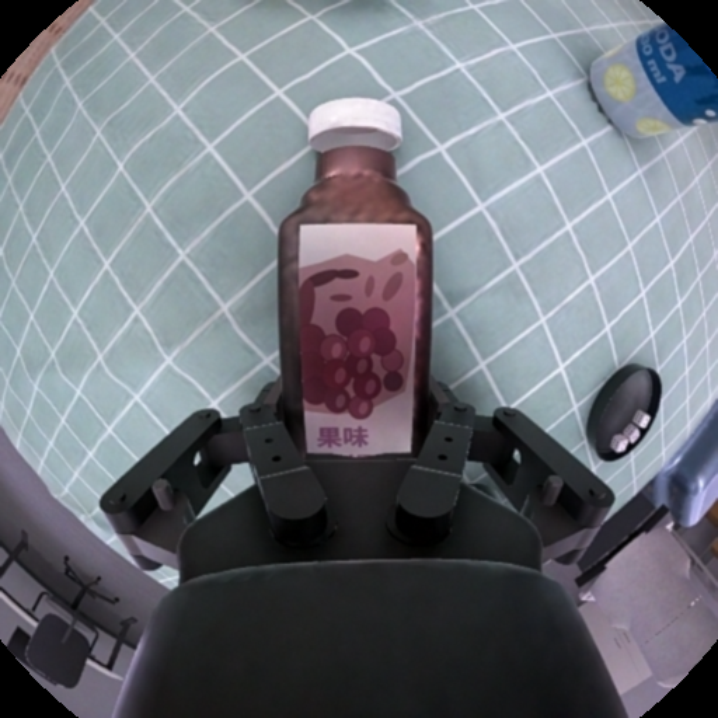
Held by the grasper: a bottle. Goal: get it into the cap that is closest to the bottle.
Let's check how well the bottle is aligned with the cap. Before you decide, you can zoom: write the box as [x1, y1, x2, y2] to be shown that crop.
[60, 30, 480, 450]
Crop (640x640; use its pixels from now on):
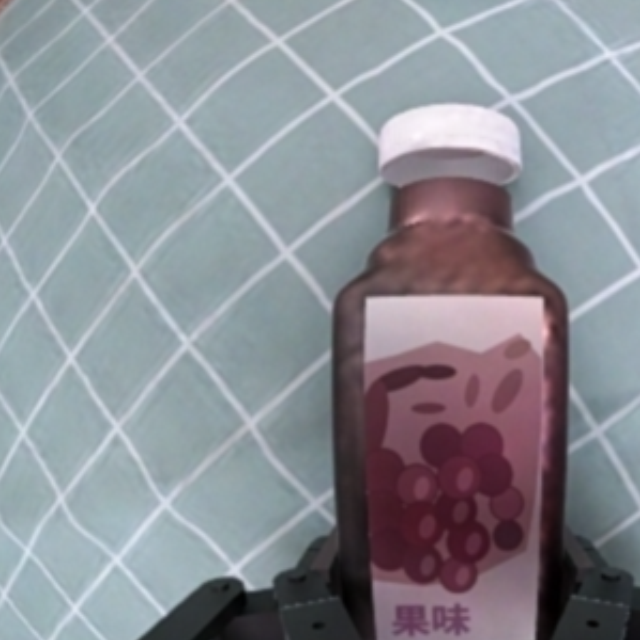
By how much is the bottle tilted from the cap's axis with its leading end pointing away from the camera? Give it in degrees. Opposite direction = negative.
9
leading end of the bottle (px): [450, 203]
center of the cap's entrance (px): [450, 172]
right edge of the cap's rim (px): [514, 173]
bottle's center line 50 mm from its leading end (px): [451, 367]
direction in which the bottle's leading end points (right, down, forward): [-0.01, -0.98, -0.18]
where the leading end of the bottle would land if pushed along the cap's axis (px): [450, 174]
